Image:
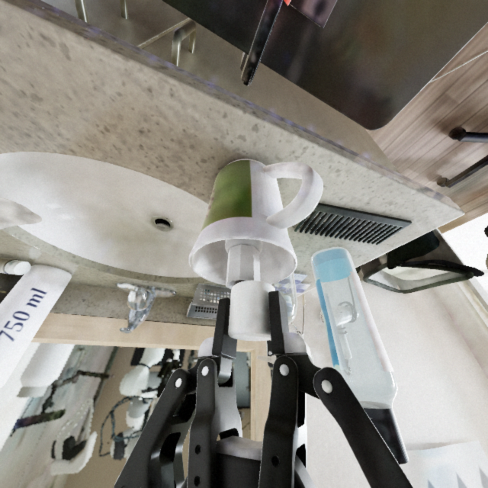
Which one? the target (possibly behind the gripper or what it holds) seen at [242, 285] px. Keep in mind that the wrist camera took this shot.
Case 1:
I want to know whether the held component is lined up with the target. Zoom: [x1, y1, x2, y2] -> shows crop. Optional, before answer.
[190, 250, 300, 360]
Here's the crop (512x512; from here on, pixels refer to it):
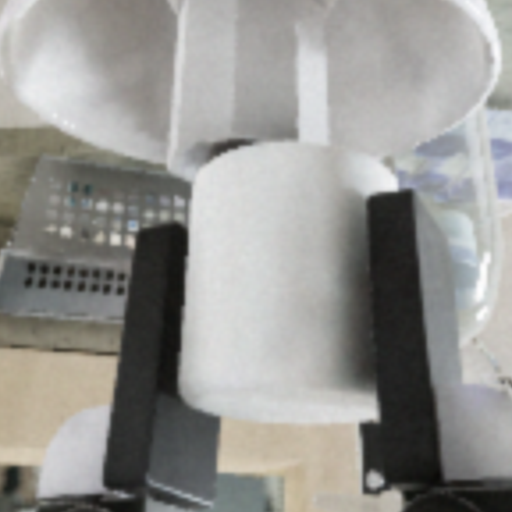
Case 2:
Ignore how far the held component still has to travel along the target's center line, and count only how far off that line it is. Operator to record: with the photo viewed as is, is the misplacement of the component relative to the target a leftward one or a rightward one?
Rightward
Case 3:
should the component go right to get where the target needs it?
no
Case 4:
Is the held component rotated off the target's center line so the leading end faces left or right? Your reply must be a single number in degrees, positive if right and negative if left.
1
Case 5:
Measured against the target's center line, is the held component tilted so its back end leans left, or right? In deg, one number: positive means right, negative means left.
-1
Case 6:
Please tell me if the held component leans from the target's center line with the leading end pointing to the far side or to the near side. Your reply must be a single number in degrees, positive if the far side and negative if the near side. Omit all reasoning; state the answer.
3
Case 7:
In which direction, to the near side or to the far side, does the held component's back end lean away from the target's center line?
Near side
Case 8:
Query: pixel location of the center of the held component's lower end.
(295, 181)
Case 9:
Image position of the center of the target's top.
(247, 166)
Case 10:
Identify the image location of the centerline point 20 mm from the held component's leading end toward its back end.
(294, 304)
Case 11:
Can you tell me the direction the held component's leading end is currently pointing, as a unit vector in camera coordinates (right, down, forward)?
[0.04, -0.80, 0.60]
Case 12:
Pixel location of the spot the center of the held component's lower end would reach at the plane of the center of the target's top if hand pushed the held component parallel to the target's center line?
(295, 157)
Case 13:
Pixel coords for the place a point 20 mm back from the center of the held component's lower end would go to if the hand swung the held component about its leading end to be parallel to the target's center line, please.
(296, 306)
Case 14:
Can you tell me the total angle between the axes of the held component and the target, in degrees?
3°
